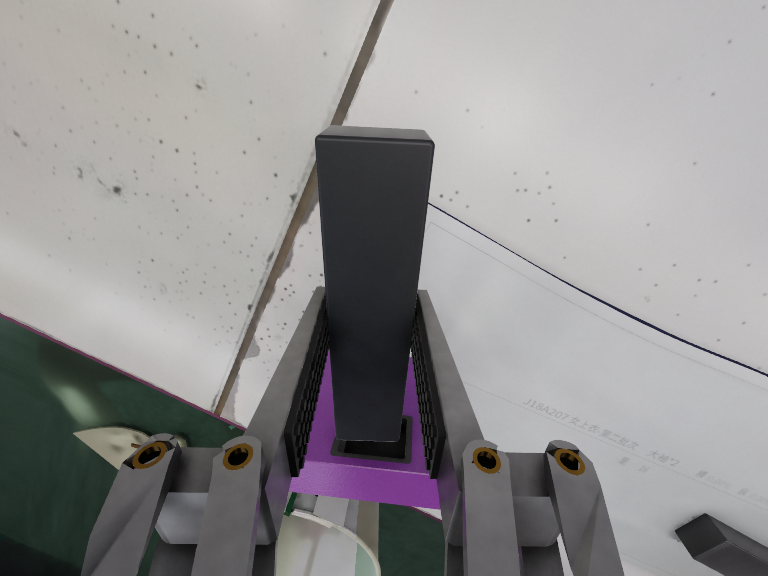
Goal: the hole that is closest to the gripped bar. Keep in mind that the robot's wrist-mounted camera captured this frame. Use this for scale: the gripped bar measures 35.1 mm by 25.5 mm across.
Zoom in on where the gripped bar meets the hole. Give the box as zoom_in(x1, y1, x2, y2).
zoom_in(170, 150, 550, 530)
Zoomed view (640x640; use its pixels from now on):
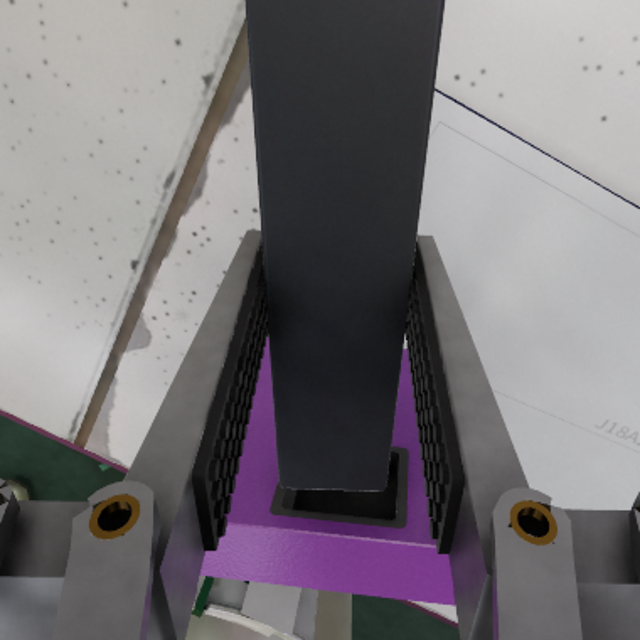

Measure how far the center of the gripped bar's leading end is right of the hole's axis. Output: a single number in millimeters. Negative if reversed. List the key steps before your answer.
Leading end at (334, 456), hole at (343, 478)
Gap along the axis ≈ 18.2 mm
Pushed straight in, it lands at (334, 494)
Its miss has a component of 9.1 px left
Scale that way ≈ 2.75 px/mm
Offset = 9.1 / 2.75 = 3.3 mm
Answer: -3.3

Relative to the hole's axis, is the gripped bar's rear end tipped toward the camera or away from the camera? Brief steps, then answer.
If it were straight, the gripped bar would be seen about 44° from end-on
It's seen about 34° from end-on
Its rear end leans 44 - 34 = 10° toward the camera, so its leading end points away from the camera
Answer: Toward

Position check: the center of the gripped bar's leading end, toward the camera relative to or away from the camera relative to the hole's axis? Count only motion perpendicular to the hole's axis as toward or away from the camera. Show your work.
Leading end at (334, 456), hole at (343, 478)
Gap along the axis ≈ 18.2 mm
Pushed straight in, it lands at (334, 494)
Its miss has a component of 16.0 px toward the camera
Scale that way ≈ 2.28 px/mm
Offset = 16.0 / 2.28 = 7.0 mm
Answer: Toward

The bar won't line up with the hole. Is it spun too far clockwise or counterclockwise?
It's spun 6° too far counterclockwise.

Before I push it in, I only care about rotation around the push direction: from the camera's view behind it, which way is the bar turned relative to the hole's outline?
Counterclockwise

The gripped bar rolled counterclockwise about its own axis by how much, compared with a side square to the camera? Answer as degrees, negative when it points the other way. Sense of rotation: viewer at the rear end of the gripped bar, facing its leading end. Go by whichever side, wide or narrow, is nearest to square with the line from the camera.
-1

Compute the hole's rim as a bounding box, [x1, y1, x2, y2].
[280, 442, 399, 520]

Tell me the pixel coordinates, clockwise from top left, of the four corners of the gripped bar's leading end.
(288, 423), (384, 426), (386, 493), (278, 489)

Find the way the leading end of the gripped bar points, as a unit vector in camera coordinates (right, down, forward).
[-0.04, 0.84, 0.55]

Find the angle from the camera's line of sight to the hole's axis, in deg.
42°
